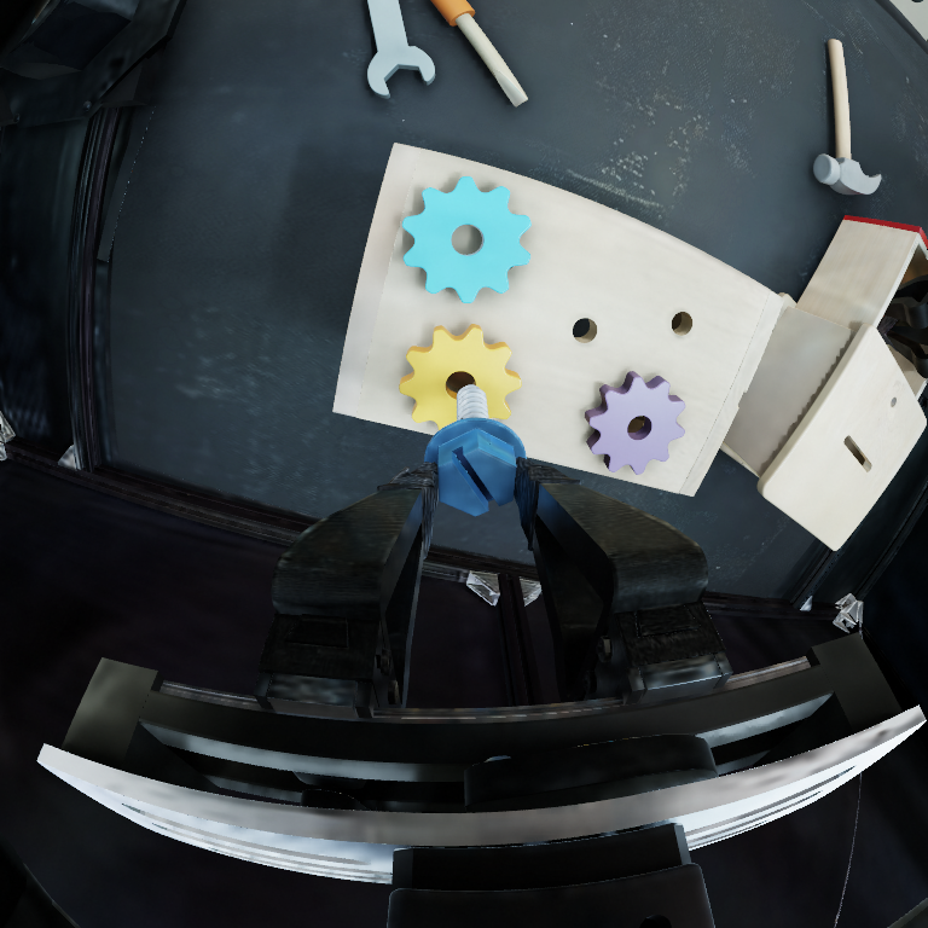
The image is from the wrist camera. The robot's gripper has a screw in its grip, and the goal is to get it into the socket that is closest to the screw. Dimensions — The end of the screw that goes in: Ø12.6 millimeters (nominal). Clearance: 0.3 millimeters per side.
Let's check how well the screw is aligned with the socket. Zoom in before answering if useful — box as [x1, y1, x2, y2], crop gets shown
[400, 320, 530, 450]
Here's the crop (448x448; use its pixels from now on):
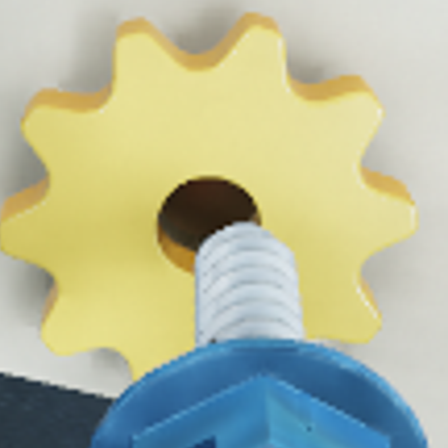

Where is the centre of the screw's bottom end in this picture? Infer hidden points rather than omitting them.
x=239, y=263

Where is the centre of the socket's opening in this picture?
x=208, y=227

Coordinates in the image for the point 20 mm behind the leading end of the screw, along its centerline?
x=244, y=347

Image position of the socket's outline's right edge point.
x=261, y=220

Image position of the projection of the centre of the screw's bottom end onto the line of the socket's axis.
x=211, y=251

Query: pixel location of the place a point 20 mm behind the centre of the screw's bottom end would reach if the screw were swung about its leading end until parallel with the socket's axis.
x=249, y=326

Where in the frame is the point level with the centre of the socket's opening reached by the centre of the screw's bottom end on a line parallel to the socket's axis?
x=235, y=239

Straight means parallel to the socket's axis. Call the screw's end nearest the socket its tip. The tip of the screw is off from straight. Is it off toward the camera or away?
toward

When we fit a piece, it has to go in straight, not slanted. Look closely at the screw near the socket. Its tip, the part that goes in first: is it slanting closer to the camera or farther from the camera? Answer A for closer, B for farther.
A

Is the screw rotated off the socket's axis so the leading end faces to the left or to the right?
right

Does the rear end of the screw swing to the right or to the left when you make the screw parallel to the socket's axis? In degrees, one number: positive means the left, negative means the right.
-3

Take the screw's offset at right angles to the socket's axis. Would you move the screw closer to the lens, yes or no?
Yes
